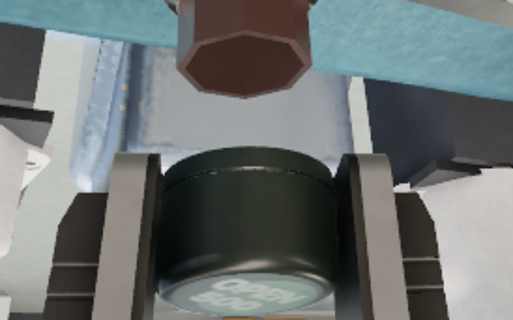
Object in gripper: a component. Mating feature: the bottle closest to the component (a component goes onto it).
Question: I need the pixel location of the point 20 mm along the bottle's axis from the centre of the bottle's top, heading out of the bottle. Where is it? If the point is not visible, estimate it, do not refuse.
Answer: [246, 170]
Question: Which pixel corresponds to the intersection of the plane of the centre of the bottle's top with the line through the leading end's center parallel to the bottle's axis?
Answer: [245, 81]
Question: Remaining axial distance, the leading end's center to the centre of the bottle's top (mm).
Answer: 19.8 mm
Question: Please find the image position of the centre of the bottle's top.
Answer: [244, 67]
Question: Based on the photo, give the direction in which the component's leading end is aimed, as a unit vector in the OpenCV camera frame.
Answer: [-0.06, -0.80, 0.60]
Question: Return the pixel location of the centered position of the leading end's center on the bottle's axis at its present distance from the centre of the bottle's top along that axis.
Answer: [246, 169]
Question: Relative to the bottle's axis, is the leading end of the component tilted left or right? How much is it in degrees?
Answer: 1° right
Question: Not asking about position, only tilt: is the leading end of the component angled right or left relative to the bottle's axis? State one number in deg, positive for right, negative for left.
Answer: +1
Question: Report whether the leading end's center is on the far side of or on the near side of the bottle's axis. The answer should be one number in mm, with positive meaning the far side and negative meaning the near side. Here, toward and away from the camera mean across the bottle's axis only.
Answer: +5.3
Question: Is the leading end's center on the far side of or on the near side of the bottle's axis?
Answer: Far side
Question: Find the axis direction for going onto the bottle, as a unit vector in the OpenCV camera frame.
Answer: [-0.08, -0.80, 0.59]
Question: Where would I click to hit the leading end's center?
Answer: [247, 181]
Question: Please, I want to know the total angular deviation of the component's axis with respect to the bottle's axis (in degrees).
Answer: 2
